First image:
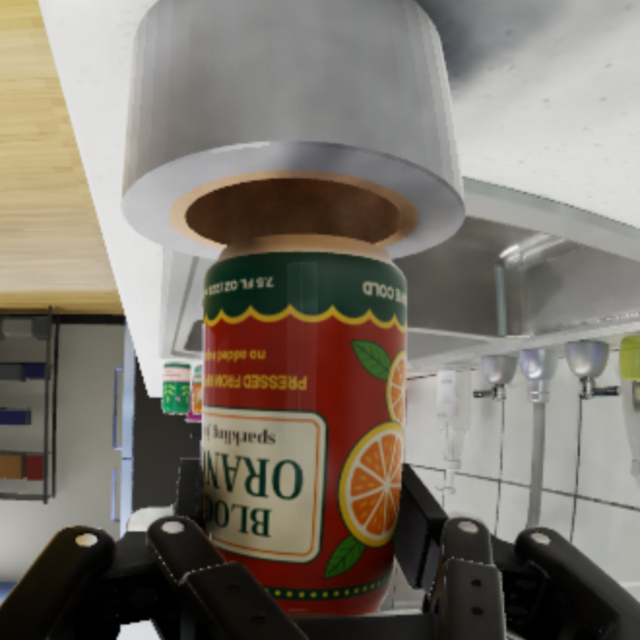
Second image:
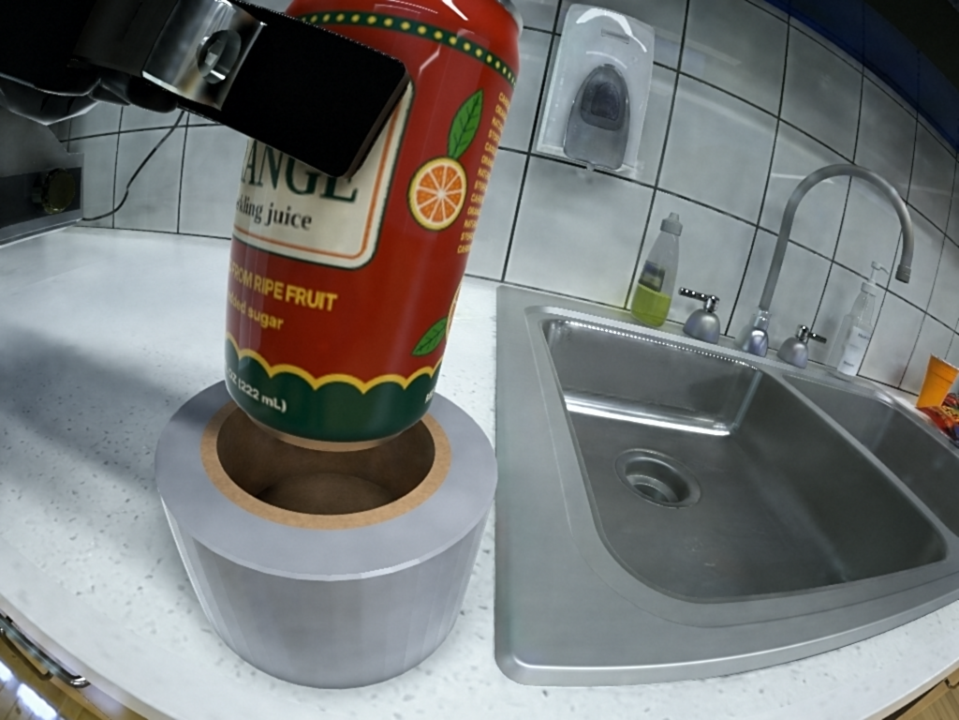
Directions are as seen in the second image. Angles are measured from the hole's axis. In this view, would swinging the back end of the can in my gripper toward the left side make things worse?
No
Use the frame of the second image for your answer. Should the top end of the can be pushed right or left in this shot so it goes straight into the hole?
Left.
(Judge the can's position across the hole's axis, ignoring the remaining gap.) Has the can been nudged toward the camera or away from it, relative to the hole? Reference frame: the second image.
Away from it
